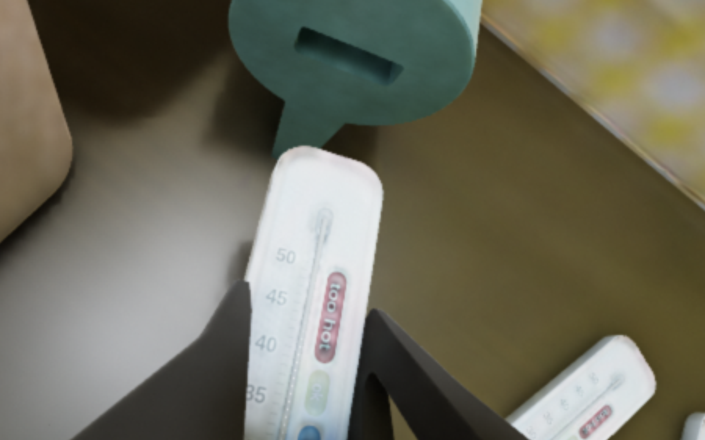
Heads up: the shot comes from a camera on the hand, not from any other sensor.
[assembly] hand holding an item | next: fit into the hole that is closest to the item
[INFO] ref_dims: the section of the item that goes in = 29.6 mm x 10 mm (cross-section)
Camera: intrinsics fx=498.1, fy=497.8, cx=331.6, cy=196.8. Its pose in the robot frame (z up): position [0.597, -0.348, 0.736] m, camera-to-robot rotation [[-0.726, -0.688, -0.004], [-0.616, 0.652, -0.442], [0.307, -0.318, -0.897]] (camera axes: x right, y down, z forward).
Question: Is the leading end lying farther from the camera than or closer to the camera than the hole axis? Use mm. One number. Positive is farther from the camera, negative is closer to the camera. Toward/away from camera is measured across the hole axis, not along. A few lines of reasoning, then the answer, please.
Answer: Leading end at [332, 160], hole at [347, 58]
Gap along the axis ≈ 30.5 mm
Pushed straight in, it lands at [353, 71]
Its miss has a component of 11.1 px farther from the camera
Scale that way ≈ 2.17 px/mm
Offset = 11.1 / 2.17 = 5.1 mm
=> 5.1

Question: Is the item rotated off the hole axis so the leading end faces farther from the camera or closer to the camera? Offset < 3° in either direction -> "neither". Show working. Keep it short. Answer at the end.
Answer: If it were straight, the item would be seen about 63° from end-on
It's seen about 61° from end-on
Its tail end leans 63 - 61 = 2° closer to the camera, so its leading end points farther from the camera
=> neither

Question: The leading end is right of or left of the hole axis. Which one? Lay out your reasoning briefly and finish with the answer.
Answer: Leading end at [332, 160], hole at [347, 58]
Gap along the axis ≈ 30.5 mm
Pushed straight in, it lands at [353, 71]
Its miss has a component of 8.0 px right
Scale that way ≈ 3.42 px/mm
Offset = 8.0 / 3.42 = 2.3 mm
=> Right

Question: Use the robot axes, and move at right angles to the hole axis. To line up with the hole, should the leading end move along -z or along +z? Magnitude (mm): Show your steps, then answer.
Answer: Move right ≈ -2.3 mm, along [-0.87, -0.46, 0.20]
Move farther from the camera ≈ -5.1 mm, along [-0.18, -0.09, -0.98]
z: -2.3 × 0.2 + -5.1 × -0.98 = 4.5 mm
=> +z, 4.5 mm

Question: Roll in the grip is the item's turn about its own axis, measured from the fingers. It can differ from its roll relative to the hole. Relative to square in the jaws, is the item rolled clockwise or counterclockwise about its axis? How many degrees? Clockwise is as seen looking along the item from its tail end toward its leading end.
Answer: Counterclockwise, 2°

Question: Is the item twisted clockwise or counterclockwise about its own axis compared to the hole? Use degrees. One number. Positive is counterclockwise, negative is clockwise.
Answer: 1

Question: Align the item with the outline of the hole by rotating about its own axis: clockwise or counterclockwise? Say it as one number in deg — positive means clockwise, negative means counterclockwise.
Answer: 1

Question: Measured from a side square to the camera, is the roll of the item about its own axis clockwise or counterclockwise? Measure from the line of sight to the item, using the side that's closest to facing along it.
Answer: Clockwise

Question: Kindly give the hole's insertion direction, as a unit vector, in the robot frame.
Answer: [0.47, -0.88, 0.00]

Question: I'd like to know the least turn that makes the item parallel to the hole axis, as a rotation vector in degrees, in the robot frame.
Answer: [-2, -1, -1]

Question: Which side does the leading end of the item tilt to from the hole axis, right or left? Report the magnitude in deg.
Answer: Left, 1°

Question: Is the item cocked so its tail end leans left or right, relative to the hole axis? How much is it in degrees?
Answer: Right, 1°
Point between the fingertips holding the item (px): [301, 315]
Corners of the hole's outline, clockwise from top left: [301, 25], [405, 66], [388, 88], [291, 50]
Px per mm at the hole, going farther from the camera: 2.2
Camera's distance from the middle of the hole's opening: 14.9 cm
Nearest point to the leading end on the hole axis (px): [325, 150]
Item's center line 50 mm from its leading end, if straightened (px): [288, 346]
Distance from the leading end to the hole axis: 5.6 mm
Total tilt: 3°
